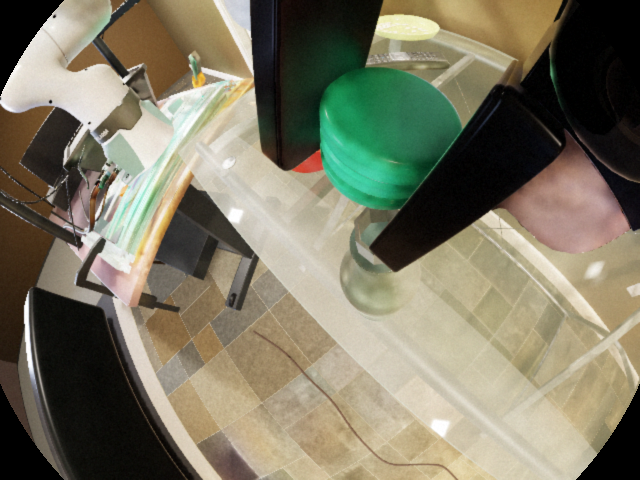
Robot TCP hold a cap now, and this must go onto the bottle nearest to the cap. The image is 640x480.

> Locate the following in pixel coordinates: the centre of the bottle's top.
(381, 227)
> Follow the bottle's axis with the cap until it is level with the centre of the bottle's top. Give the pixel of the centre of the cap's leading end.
(381, 227)
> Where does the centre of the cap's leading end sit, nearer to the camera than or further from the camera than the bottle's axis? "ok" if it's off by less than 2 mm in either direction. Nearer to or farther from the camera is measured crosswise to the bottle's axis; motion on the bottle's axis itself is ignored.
ok
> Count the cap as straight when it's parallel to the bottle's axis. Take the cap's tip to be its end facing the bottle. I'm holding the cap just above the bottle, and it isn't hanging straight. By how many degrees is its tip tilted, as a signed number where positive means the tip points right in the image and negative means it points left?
-12°
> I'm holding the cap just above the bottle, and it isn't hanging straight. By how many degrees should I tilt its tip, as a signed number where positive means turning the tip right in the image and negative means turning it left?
12°
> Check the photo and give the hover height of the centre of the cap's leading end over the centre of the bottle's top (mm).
36.6 mm
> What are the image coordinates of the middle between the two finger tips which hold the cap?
(353, 182)
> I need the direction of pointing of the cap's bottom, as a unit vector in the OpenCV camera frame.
[0.03, 0.25, 0.97]
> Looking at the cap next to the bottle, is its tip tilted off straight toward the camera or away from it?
Its tip is tilted off away from the camera.
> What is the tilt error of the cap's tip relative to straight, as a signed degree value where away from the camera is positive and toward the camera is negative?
+6°
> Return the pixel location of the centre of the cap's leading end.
(380, 156)
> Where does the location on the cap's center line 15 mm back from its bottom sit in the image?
(396, 107)
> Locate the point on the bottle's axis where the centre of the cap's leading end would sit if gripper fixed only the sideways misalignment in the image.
(381, 157)
